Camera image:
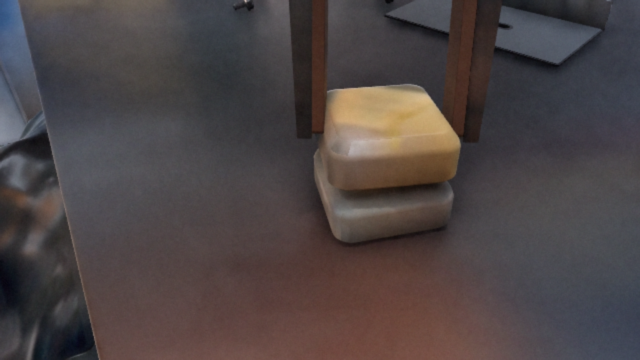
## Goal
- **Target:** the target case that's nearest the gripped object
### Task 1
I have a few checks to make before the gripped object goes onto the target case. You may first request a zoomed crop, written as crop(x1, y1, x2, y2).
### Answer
crop(260, 40, 470, 250)
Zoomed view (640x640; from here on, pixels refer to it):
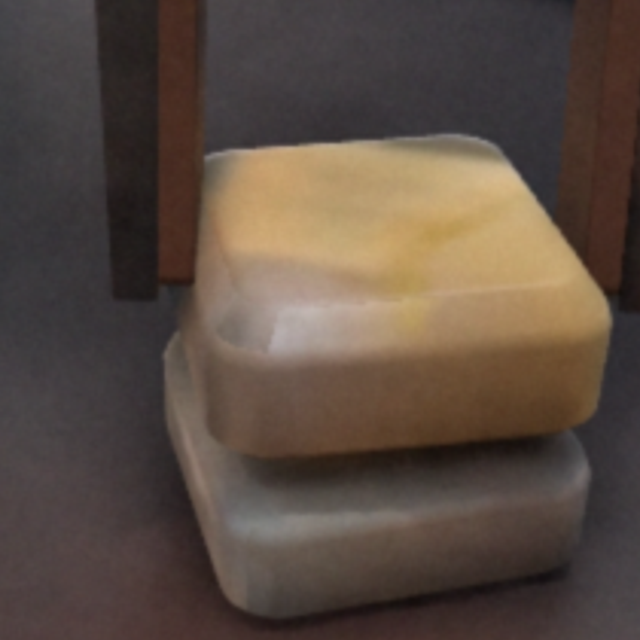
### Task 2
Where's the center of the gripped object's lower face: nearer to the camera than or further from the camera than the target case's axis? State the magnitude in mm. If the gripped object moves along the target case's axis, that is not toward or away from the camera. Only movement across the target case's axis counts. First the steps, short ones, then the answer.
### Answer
Lower end at (367, 343), target case at (367, 370)
Gap along the axis ≈ 3.4 mm
Pushed straight on, it lands at (365, 374)
Its miss has a component of 3.8 px nearer to the camera
Scale that way ≈ 6.39 px/mm
Offset = 3.8 / 6.39 = 0.6 mm
=> Nearer, 0.6 mm
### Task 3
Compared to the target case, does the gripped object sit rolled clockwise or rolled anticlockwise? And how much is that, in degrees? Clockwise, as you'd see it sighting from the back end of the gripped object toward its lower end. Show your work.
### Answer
Across its lower end, its midline runs from (184, 359) to (545, 327)
Matched to the target case, that would run from (186, 366) to (541, 321)
So it's rolled about 4° clockwise
=> Clockwise, 4°
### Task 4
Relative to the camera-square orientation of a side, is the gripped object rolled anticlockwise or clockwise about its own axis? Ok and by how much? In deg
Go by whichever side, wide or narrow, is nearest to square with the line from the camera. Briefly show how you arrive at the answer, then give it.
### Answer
Across its lower end, its midline runs from (184, 359) to (545, 327)
Square to the camera, that would run from (184, 332) to (556, 355)
So it's rolled about 16° anticlockwise
=> Anticlockwise, 16°
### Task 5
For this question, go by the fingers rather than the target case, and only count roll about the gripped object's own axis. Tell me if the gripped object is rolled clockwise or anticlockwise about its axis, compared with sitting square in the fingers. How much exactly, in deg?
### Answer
Anticlockwise, 12°
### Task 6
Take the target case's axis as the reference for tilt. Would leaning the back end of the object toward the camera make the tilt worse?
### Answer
No
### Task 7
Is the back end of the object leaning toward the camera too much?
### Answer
No
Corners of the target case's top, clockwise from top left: (175, 304), (464, 264), (587, 446), (249, 499)
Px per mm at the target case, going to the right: 10.9
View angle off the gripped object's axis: 58°
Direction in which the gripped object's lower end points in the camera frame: [0.01, 0.81, 0.58]
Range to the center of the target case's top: 14.4 cm
